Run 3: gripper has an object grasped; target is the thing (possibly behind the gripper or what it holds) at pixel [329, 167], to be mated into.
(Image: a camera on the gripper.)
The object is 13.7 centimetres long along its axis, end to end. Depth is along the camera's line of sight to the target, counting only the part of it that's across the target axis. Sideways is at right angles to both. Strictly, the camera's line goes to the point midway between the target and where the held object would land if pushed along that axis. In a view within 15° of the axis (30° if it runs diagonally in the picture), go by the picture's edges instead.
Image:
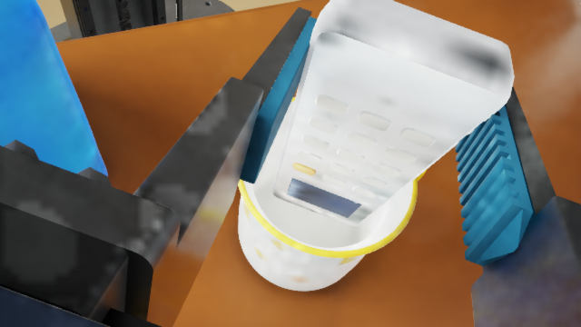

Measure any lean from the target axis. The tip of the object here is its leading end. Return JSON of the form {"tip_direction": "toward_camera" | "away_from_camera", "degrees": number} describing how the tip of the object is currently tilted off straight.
{"tip_direction": "away_from_camera", "degrees": 12}
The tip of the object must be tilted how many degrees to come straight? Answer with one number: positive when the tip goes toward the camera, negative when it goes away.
+12°
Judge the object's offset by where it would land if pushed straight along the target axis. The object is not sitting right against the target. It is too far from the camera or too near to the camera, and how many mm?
Too near to the camera, by 33 mm.
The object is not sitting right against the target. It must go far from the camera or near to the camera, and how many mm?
Far from the camera, by 33 mm.
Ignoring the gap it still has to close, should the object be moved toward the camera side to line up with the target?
No
